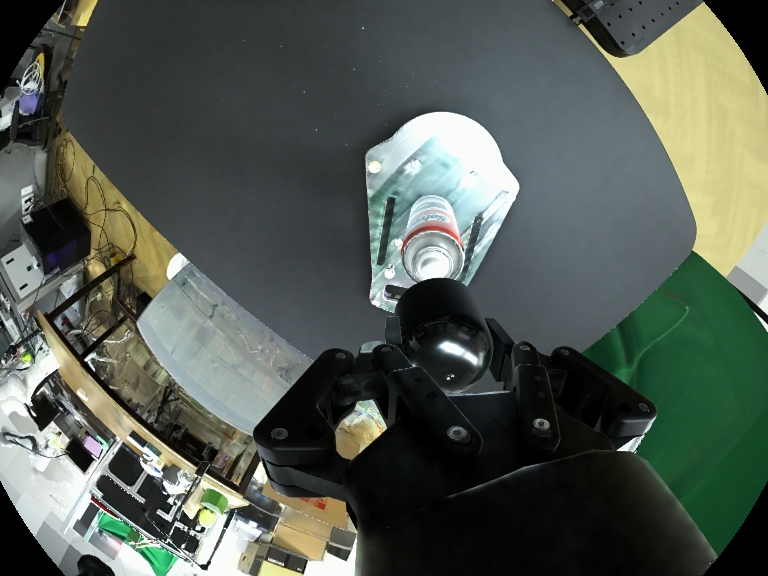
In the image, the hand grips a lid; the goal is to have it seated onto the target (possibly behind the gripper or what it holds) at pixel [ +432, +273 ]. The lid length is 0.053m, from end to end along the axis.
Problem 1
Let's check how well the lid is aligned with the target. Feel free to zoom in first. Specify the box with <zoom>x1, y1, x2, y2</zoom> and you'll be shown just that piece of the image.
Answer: <zoom>360, 240, 510, 390</zoom>
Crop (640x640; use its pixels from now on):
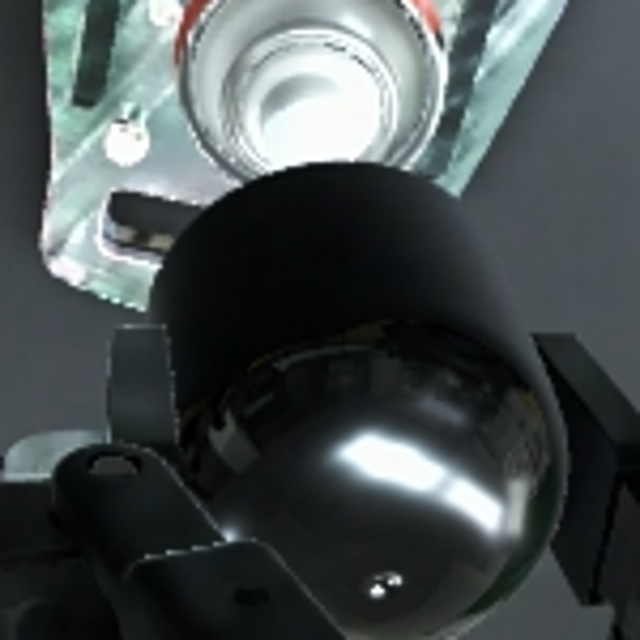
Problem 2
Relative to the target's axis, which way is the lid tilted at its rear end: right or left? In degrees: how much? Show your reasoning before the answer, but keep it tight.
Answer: Leading end at x=327, y=319
50 mm back along its center line: x=380, y=570
If it were straight, that would be at x=326, y=562
The difference has a component of 54.5 px right
At about 8.73 px/mm, that's 54.5 / 8.73 = 6.2 mm
Its rear end leans asin(6.2 / 50) = 7° that way, so its leading end points left
Final answer: 7 degrees right
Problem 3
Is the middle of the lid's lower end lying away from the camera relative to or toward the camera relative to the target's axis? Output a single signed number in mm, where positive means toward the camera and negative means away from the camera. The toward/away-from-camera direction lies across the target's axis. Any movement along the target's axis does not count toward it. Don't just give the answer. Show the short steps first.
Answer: Leading end at x=327, y=319, target at x=310, y=144
Gap along the axis ≈ 39.0 mm
Pushed straight on, it lands at x=325, y=192
Its miss has a component of 48.9 px away from the camera
Scale that way ≈ 5.24 px/mm
Offset = 48.9 / 5.24 = 9.3 mm
Final answer: -9.3
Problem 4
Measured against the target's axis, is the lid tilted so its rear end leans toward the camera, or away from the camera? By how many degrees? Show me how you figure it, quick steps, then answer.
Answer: If it were straight, the lid would be seen about 34° from end-on
It's seen about 36° from end-on
Its rear end leans 36 - 34 = 2° away from the camera, so its leading end points toward the camera
Final answer: 2 degrees away
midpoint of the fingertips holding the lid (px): x=336, y=384
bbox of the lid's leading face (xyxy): [146, 159, 503, 454]
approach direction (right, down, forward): [0.15, -0.48, 0.87]
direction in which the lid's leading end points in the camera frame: [0.02, -0.50, 0.86]
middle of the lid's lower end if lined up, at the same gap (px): x=310, y=264
